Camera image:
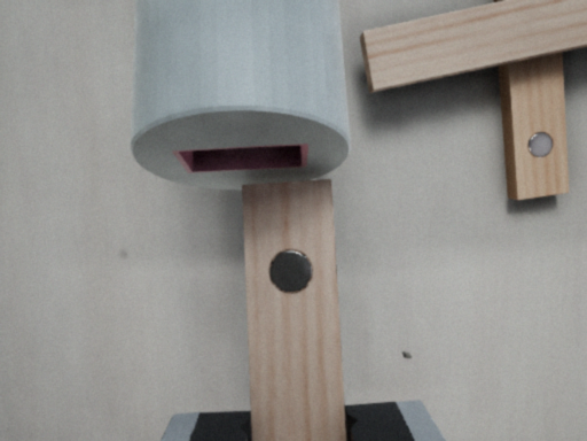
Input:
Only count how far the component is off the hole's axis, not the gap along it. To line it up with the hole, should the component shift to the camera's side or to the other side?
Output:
the camera's side
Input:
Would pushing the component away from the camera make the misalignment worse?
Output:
Yes
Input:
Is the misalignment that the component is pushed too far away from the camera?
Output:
Yes
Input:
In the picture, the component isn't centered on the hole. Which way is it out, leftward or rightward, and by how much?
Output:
Rightward, 8 mm
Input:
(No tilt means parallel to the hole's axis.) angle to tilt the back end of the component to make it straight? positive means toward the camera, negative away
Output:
+7°
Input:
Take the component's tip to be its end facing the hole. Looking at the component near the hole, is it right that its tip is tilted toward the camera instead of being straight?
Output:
Yes
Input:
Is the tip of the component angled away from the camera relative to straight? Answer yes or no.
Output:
no
